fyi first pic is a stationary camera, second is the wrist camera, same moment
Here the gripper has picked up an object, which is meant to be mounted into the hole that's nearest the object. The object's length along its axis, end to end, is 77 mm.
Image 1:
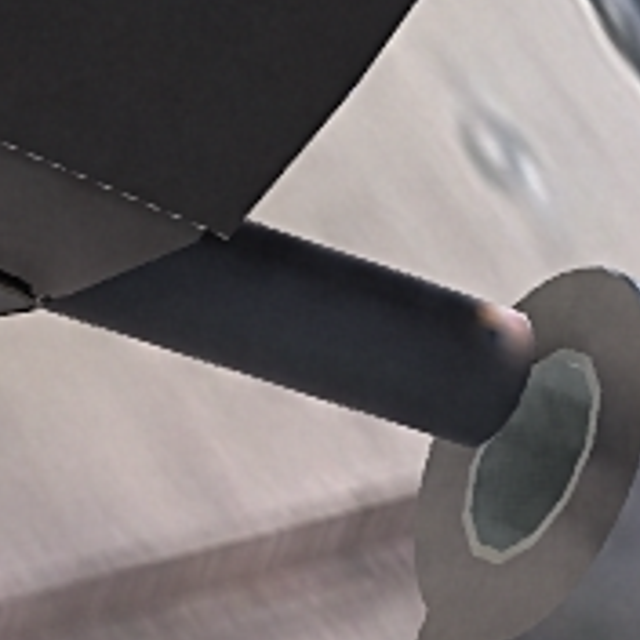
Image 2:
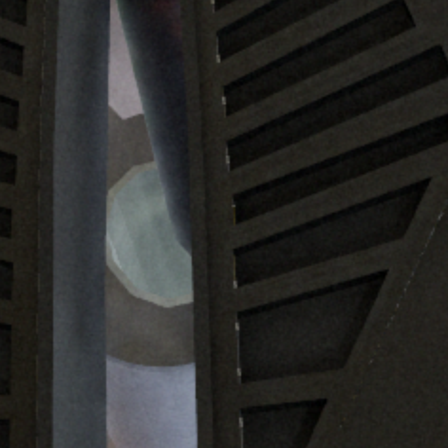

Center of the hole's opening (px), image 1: [530, 455]
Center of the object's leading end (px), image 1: [507, 384]
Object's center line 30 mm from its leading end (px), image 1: [173, 273]
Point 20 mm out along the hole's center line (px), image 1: [322, 371]
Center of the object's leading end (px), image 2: [213, 225]
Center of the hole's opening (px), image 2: [167, 230]
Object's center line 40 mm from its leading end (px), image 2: [168, 15]
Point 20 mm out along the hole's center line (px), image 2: [140, 149]
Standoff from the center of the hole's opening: 2.2 mm
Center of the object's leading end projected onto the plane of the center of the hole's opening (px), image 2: [216, 233]
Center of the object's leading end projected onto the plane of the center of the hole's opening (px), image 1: [529, 393]
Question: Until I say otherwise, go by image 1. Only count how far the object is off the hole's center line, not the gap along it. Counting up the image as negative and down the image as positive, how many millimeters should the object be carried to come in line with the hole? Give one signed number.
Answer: +4.5 mm
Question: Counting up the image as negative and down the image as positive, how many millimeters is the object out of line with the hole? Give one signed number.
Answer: -4.5 mm
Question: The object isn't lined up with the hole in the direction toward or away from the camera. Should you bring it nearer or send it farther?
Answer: Nearer
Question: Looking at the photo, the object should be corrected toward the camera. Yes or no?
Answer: Yes
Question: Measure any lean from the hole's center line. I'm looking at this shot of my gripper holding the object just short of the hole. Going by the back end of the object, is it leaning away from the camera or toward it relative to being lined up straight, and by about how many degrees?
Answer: Away from the camera, 4°
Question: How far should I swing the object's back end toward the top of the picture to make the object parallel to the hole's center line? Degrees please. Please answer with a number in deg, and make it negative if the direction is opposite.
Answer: 4
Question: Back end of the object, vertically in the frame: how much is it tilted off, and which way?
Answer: 4°, down
